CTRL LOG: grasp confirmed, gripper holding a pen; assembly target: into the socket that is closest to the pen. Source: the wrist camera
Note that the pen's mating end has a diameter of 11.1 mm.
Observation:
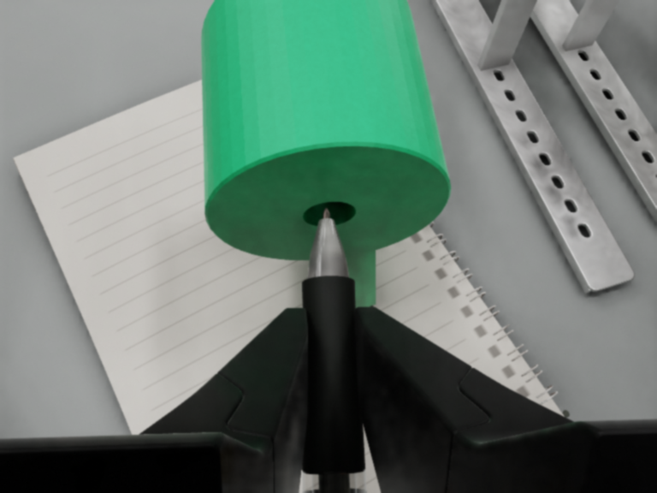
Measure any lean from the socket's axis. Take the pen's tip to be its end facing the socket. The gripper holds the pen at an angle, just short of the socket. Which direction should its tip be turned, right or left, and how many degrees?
Left, 5 degrees
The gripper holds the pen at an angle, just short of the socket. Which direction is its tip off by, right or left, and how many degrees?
Right, 5 degrees
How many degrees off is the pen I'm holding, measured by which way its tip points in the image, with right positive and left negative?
5°
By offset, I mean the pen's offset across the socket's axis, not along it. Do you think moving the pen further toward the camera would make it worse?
Yes
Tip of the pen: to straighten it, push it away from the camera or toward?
Away
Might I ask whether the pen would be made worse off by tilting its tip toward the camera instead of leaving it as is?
Yes
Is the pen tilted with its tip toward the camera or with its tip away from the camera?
It's tilted 5° with its tip toward the camera.
